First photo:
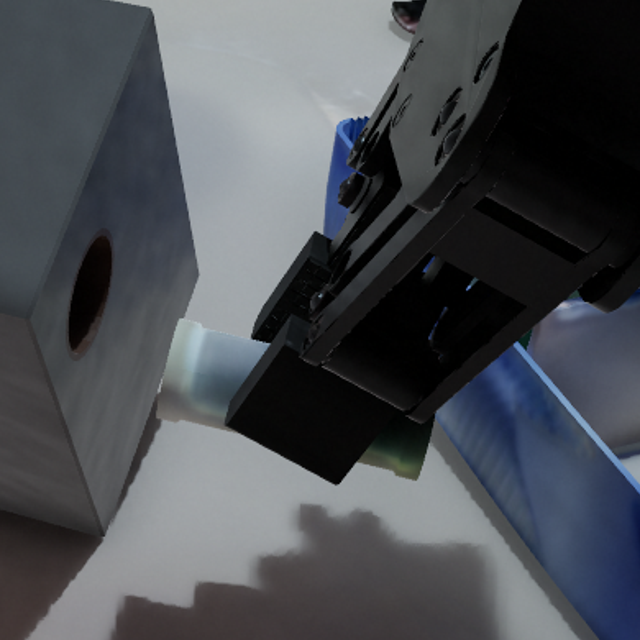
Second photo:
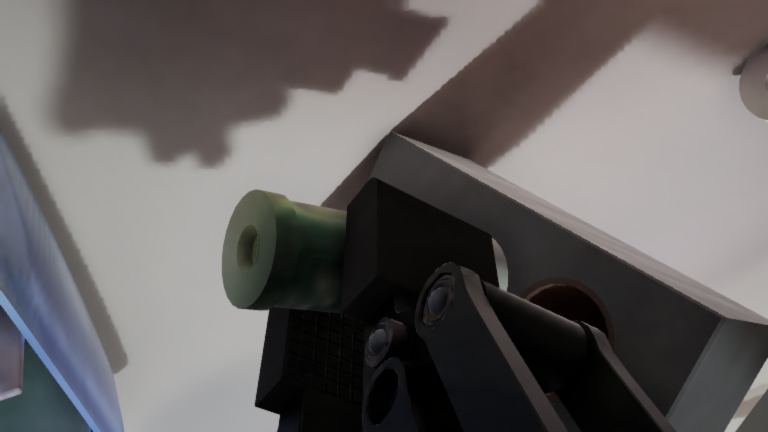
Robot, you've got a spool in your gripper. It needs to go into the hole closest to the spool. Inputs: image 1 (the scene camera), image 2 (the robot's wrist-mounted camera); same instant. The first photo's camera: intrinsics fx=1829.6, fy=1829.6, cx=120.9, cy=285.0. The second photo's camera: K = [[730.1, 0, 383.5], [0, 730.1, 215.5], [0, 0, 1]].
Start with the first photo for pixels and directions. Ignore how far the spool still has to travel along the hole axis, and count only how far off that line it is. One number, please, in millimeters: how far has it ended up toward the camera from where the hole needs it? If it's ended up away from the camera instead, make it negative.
-8.4 mm
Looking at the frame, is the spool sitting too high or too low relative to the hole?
Too low
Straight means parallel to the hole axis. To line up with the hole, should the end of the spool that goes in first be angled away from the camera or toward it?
away
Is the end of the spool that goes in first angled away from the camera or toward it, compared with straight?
toward
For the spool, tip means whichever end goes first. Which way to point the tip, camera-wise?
Away from the camera.
